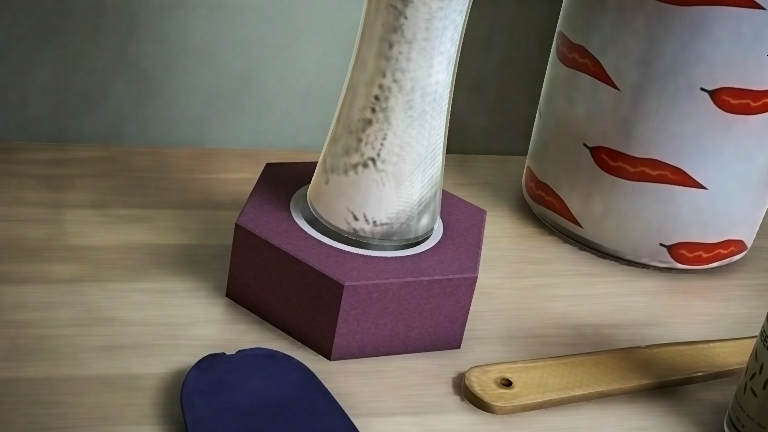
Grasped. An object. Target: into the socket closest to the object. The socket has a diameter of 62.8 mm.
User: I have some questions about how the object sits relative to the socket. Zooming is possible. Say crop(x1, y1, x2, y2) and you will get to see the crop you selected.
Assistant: crop(220, 0, 620, 400)
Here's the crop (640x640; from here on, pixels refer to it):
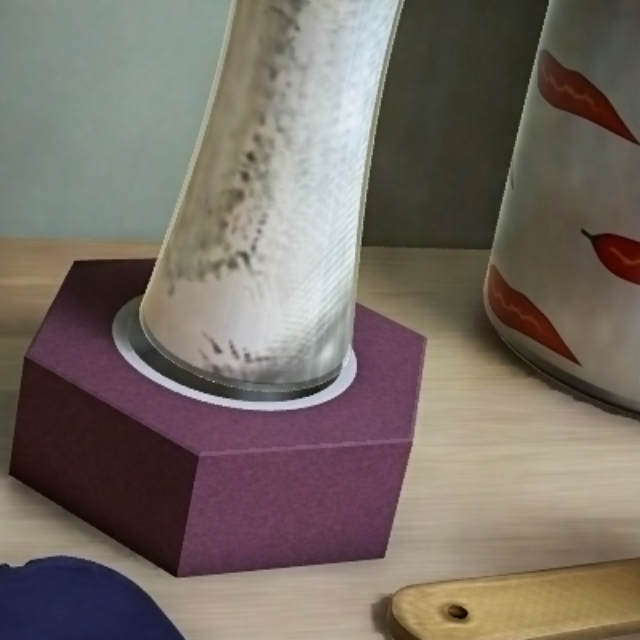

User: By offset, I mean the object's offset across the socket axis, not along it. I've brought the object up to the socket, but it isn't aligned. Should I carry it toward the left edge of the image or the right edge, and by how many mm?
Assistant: The left edge, 2.2 mm

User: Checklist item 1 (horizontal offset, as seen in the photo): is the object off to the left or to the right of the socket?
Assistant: Right

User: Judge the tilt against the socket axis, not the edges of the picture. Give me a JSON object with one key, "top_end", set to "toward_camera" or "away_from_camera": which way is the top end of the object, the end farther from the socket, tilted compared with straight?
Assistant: {"top_end": "toward_camera"}

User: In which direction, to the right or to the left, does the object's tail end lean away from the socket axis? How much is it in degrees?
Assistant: Right, 1°
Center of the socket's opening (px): (235, 344)
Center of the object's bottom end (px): (245, 332)
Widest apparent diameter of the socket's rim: 218 px
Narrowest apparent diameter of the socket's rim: 104 px
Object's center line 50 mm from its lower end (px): (278, 178)
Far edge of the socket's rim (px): (244, 295)
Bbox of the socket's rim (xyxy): [127, 291, 341, 402]
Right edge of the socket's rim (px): (343, 365)
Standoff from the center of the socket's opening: 3.9 mm
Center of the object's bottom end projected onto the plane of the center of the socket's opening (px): (243, 343)
